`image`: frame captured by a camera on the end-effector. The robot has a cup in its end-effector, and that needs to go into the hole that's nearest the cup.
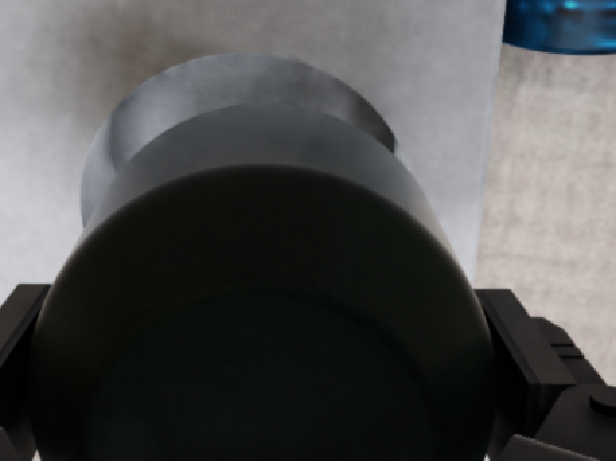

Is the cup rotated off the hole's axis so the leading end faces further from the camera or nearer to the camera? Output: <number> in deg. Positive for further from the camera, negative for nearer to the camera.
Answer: 13
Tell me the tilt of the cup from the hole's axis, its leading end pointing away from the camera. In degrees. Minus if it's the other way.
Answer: 13
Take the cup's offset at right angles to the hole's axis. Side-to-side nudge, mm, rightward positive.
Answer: -5.2 mm
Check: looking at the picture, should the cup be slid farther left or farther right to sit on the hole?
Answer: Farther left
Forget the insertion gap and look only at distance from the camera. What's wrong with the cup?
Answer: Too far from the camera.
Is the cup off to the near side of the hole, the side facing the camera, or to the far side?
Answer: far
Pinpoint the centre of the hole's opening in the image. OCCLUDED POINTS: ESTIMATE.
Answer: [245, 212]
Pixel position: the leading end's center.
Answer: [264, 284]
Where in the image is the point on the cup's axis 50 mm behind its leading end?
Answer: [261, 399]
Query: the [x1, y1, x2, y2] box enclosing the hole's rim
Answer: [81, 52, 413, 349]
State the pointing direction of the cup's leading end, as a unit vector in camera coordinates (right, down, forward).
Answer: [0.01, -0.17, 0.99]
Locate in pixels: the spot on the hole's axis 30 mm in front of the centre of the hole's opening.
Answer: [238, 282]
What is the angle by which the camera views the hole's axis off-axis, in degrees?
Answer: 28°
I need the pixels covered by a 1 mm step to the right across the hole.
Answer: 4.3
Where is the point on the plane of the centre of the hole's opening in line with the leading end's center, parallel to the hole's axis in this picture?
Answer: [266, 228]
